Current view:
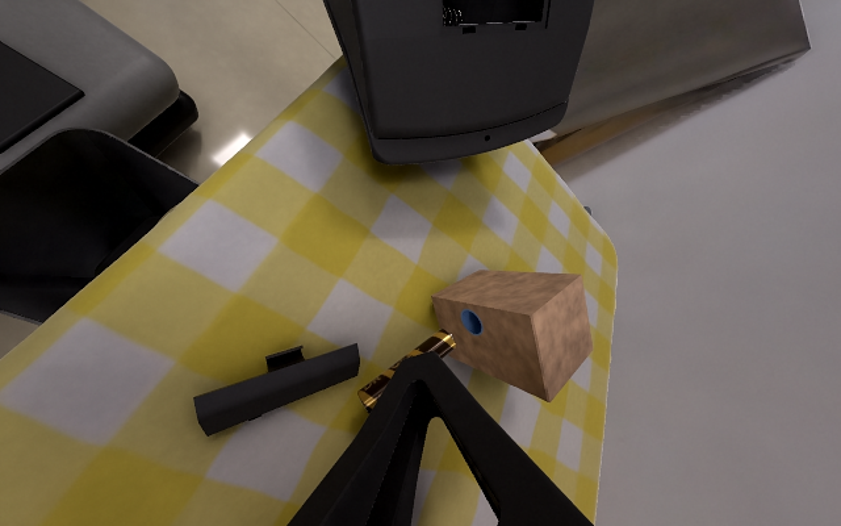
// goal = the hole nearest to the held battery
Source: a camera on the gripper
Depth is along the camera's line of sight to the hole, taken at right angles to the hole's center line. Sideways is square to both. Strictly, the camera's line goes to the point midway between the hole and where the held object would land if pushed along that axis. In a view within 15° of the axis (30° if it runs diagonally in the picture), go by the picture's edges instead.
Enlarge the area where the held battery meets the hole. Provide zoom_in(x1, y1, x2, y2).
zoom_in(380, 250, 520, 390)
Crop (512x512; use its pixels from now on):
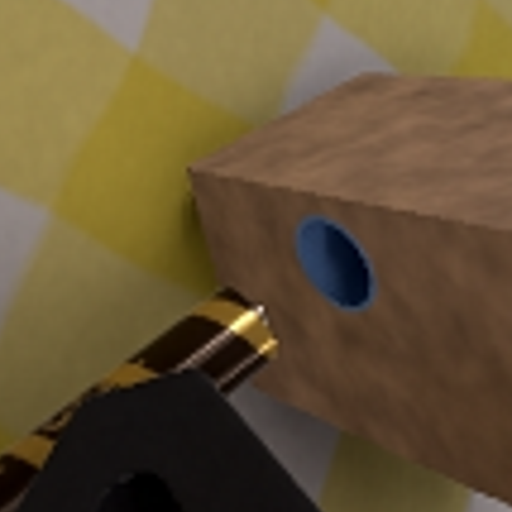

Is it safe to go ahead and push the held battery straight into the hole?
Not yet. Swing the held battery's tail end 3° toward the top of the picture and 13° nearer to the camera, pivoting on its leading end. Shift the held battery 1.6 mm nearer to the camera. Then guide it straight in.
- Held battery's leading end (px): x=258, y=314
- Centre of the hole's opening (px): x=333, y=263
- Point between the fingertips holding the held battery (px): x=160, y=426
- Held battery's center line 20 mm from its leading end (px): x=127, y=416
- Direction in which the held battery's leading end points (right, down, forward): [0.79, -0.49, 0.36]
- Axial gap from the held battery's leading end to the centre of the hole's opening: 12.6 mm
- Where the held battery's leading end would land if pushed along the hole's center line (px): x=327, y=267
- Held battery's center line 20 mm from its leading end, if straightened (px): x=130, y=401
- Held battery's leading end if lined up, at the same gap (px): x=264, y=311
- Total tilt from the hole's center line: 13°
